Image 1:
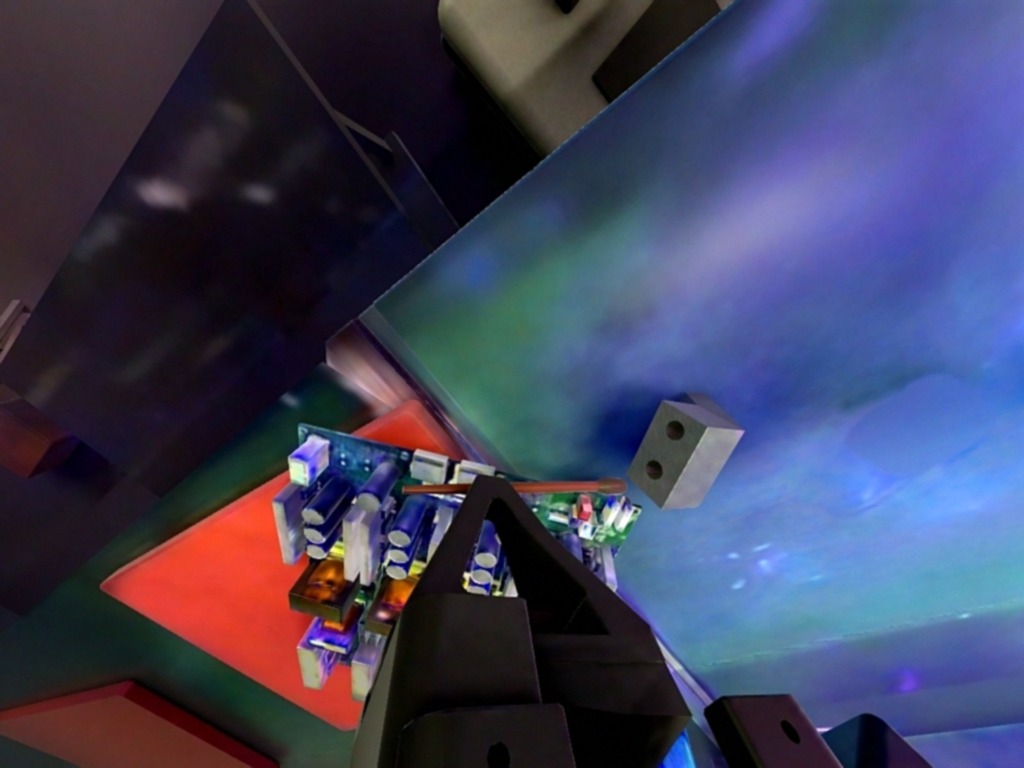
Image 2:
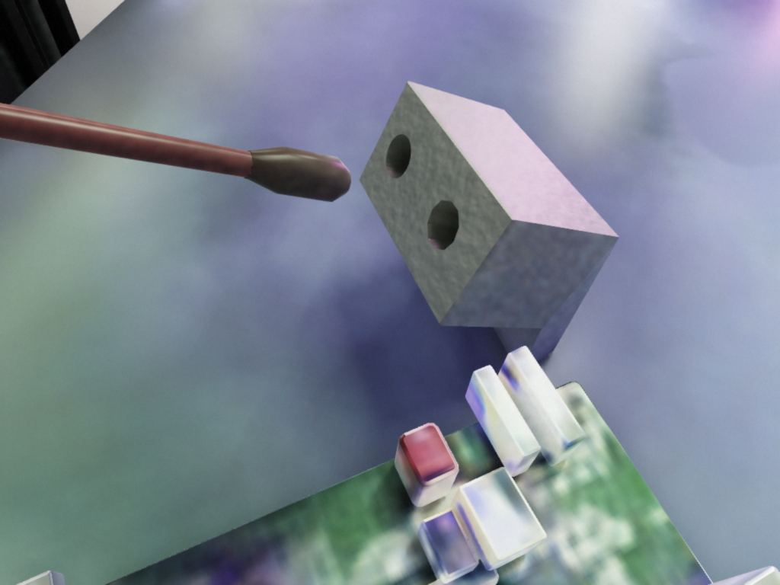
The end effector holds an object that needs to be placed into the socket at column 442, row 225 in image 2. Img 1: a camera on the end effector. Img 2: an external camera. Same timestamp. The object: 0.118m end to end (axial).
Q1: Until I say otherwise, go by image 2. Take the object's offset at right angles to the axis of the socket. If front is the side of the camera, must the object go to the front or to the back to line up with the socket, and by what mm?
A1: To the back, 8.3 mm.
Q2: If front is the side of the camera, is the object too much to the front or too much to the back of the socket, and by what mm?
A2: Too much to the front, 8.3 mm.
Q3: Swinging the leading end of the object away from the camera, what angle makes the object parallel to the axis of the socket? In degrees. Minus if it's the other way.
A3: 0.5
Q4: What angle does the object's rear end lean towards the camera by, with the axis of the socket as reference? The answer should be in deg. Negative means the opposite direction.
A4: -0.5
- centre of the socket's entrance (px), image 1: [654, 469]
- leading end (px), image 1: [623, 486]
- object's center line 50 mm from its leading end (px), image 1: [548, 487]
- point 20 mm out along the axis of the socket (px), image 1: [631, 469]
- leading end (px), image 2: [345, 182]
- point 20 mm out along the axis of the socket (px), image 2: [372, 214]
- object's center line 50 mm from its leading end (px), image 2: [57, 131]
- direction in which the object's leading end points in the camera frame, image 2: [0.83, 0.05, 0.55]
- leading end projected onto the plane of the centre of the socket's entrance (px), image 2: [469, 203]
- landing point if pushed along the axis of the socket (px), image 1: [663, 485]
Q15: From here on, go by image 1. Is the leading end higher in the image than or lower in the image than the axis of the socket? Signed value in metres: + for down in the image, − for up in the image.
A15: 0.0089
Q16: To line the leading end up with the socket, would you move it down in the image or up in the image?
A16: up
